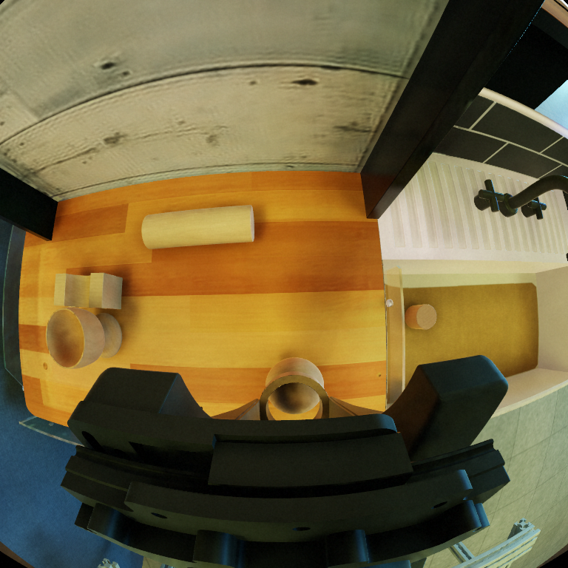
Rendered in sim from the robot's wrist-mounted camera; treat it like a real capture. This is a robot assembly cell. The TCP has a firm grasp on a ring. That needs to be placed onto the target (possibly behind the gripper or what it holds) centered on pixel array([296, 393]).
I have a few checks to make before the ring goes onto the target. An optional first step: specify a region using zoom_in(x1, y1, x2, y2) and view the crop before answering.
zoom_in(250, 360, 350, 460)
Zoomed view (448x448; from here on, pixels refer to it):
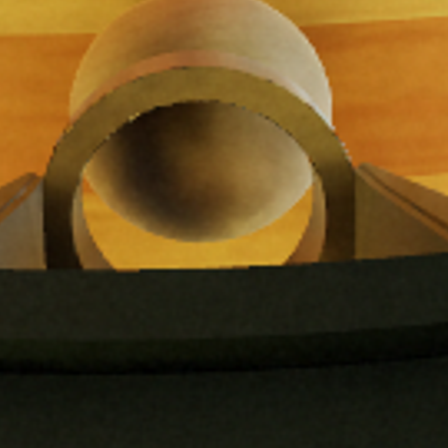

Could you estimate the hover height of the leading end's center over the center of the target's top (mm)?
3.2 mm

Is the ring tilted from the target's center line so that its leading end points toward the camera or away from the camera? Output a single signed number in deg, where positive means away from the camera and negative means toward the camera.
4.3

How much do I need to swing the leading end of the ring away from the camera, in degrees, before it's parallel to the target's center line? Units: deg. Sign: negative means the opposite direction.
-4.3

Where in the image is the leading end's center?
[197, 193]

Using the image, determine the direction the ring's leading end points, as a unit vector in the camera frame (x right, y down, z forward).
[0.02, 0.19, 0.98]

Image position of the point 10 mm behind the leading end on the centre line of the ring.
[198, 211]

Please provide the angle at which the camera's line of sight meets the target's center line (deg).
16.5°

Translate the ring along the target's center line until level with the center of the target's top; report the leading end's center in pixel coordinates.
[196, 186]

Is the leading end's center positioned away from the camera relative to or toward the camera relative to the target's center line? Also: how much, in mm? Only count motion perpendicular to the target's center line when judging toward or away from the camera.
Away, 5.1 mm

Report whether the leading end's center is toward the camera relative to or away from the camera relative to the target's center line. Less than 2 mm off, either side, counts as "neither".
Away

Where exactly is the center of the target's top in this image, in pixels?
[207, 150]
